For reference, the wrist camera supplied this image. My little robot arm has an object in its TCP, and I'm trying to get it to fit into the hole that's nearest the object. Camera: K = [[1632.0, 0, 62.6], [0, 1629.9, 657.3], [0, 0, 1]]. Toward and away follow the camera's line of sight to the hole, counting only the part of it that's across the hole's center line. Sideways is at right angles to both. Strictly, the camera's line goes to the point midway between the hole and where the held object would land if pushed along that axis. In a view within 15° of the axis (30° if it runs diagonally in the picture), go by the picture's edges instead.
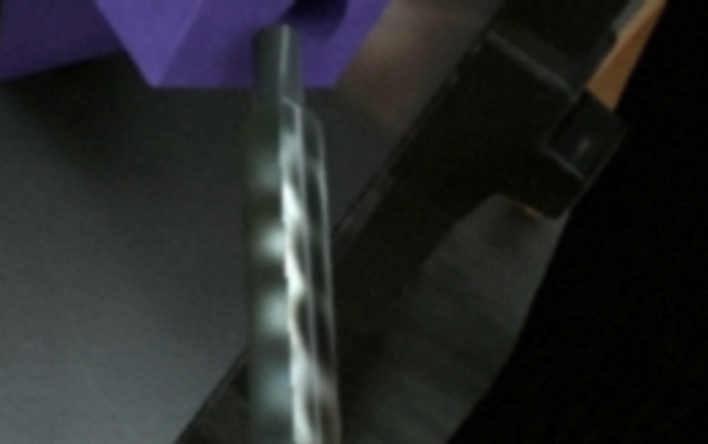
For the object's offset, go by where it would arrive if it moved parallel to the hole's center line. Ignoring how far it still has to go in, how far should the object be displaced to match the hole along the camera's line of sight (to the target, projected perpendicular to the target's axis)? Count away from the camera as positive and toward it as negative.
+6.5 mm
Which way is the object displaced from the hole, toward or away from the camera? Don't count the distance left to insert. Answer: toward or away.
toward
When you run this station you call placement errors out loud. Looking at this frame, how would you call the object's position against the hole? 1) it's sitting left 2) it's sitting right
1
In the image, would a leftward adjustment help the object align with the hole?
No
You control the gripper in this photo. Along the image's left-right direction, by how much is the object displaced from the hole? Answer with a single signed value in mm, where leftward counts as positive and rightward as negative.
+4.2 mm
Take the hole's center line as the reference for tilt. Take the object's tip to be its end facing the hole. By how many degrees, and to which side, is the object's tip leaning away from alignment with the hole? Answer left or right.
26 degrees, right
